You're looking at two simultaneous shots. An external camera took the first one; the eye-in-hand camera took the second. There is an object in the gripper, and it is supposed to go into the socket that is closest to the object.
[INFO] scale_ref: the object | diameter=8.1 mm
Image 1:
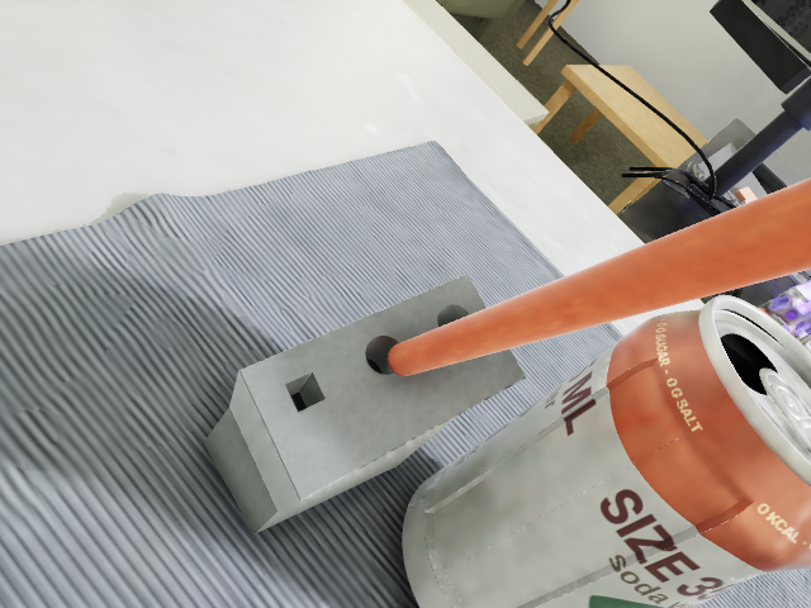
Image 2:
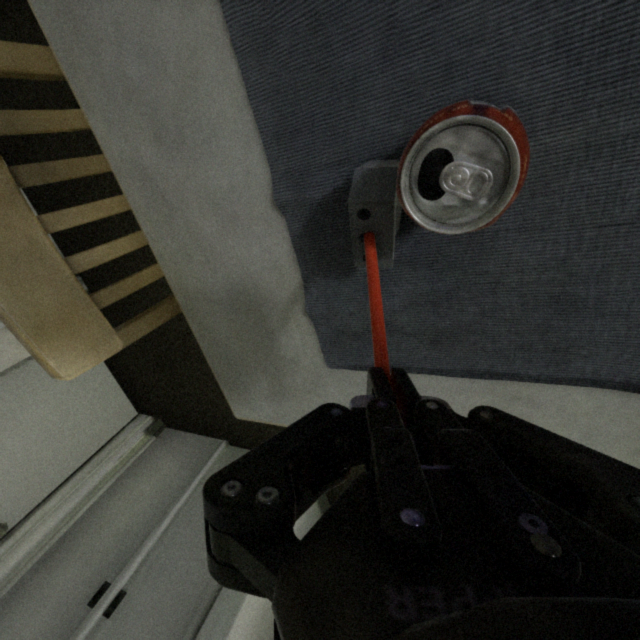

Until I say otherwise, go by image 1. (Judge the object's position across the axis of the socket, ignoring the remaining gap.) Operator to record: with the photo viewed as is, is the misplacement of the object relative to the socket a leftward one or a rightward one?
Rightward

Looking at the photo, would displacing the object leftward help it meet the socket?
Yes

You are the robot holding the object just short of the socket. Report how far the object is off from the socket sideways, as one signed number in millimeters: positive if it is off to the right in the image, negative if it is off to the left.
+4 mm

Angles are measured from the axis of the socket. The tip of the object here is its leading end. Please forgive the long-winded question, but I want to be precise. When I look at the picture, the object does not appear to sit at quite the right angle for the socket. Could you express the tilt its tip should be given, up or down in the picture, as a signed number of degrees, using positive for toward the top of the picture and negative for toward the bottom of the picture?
-8°

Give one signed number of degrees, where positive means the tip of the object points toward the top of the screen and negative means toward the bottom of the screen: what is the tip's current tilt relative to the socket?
8

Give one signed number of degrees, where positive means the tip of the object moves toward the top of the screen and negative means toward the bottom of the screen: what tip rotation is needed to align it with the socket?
-8

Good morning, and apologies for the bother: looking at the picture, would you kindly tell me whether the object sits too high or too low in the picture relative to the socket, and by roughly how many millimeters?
Too low, by 1 mm

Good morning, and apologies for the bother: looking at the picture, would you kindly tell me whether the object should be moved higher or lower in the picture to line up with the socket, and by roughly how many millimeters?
Higher, by 1 mm

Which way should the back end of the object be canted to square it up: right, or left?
It should be canted left.

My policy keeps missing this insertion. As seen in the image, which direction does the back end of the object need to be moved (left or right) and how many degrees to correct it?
Left, 5 degrees
